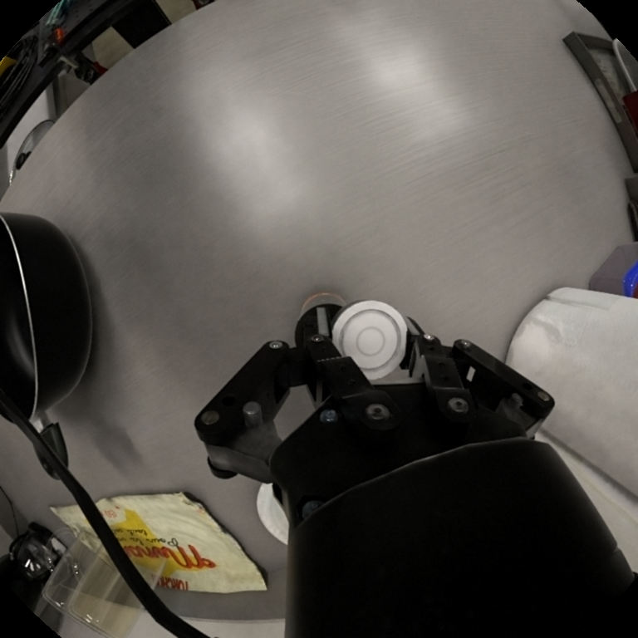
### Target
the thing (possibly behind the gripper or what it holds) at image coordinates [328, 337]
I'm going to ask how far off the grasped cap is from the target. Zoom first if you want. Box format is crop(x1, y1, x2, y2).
crop(230, 230, 420, 420)
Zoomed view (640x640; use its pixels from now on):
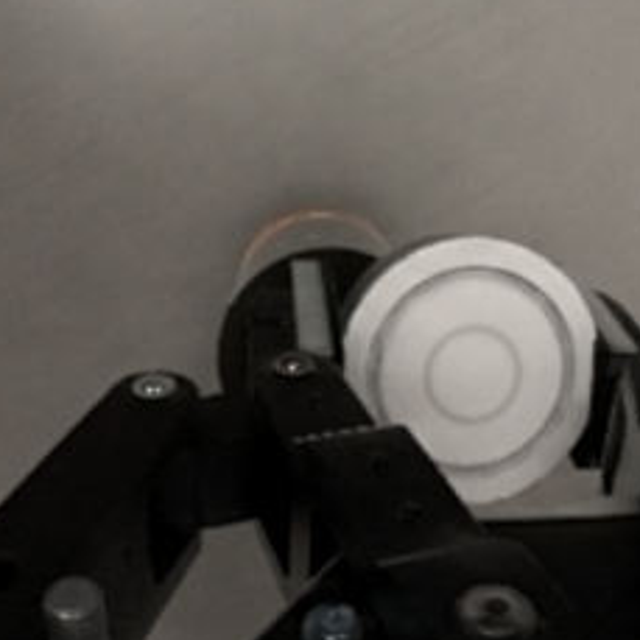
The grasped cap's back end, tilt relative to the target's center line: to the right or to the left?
right
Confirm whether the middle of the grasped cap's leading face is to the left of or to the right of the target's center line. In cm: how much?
right, 1.92 cm
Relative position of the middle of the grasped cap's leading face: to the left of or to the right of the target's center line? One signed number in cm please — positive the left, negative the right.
-1.92
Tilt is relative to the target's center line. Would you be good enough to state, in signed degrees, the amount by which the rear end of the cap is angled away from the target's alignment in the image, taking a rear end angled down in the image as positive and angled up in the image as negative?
-3.7°
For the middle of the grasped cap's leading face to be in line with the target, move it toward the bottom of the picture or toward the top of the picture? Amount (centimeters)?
down, 0.44 cm
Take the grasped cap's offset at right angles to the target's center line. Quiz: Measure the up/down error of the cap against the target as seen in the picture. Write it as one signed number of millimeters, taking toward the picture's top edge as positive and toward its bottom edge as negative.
+4.4 mm
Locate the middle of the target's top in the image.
[330, 359]
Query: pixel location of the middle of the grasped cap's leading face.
[453, 359]
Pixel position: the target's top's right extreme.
[443, 359]
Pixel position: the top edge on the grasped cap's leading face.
[455, 232]
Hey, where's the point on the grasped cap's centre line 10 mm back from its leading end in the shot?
[468, 371]
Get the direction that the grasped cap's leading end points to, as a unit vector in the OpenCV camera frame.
[-0.07, -0.13, 0.99]
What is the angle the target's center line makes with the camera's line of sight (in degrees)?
14.7 deg
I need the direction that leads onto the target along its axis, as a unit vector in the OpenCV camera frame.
[0.00, -0.19, 0.98]
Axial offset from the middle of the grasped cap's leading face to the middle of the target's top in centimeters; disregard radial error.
Unclear from nearly end-on: probably 0.40 to 2.20 cm. A look from the side would help.
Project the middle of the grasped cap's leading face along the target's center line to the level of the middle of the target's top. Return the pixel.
[438, 335]
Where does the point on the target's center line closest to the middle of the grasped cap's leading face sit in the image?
[333, 386]
